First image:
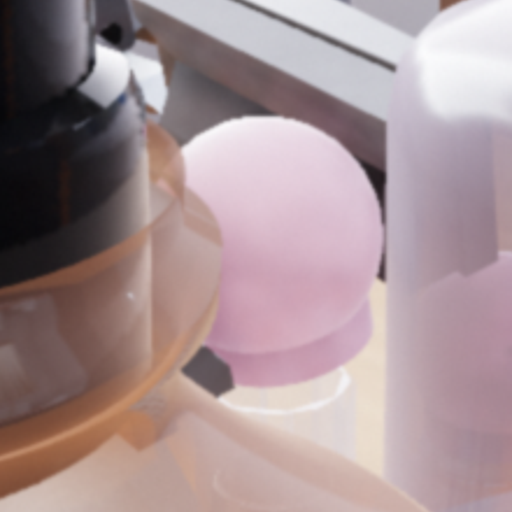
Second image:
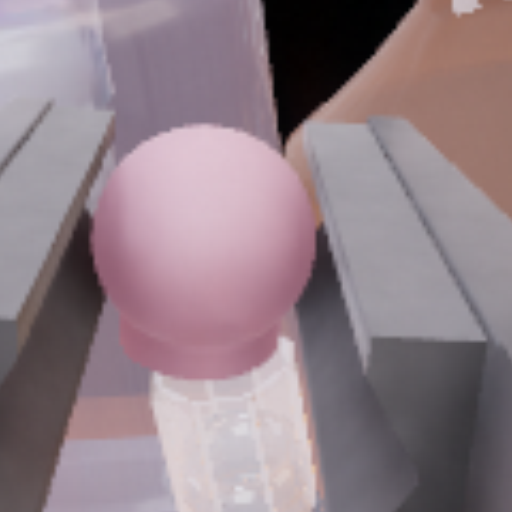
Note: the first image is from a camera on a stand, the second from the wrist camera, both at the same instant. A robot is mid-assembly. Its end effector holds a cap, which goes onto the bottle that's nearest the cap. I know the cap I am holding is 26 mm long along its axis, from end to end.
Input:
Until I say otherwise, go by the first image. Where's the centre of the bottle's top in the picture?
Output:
(274, 379)

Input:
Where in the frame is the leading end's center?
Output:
(289, 340)

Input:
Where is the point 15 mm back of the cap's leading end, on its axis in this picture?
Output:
(259, 221)

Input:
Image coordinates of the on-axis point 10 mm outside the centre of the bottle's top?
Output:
(272, 297)

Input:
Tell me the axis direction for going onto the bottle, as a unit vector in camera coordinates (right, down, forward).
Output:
[0.01, 0.89, 0.46]

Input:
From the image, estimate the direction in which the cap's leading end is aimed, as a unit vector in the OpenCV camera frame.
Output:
[0.22, 0.82, 0.53]

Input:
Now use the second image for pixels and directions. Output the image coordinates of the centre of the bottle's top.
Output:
(222, 361)

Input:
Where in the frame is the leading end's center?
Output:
(199, 333)

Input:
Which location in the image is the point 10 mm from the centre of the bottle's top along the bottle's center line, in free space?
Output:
(207, 289)

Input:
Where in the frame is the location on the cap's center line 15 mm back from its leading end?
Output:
(205, 221)

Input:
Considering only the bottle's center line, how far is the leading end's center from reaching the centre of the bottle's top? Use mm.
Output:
4.3 mm

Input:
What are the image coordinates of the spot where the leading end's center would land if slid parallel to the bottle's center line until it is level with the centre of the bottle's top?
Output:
(205, 363)

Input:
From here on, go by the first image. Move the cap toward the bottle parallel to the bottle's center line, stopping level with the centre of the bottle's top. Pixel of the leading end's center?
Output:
(289, 374)

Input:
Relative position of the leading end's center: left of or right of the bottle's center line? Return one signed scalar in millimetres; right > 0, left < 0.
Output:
1.8

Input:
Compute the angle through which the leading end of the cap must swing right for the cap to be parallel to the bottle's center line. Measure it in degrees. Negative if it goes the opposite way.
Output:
-12

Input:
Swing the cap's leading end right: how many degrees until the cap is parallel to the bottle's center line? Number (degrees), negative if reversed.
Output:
-12

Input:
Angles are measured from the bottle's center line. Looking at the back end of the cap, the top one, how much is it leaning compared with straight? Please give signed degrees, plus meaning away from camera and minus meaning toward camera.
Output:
-6°

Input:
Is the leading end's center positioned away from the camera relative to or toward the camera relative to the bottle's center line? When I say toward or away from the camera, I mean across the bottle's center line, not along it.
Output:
away

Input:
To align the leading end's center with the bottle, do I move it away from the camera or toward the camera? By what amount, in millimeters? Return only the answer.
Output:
1.1 mm toward
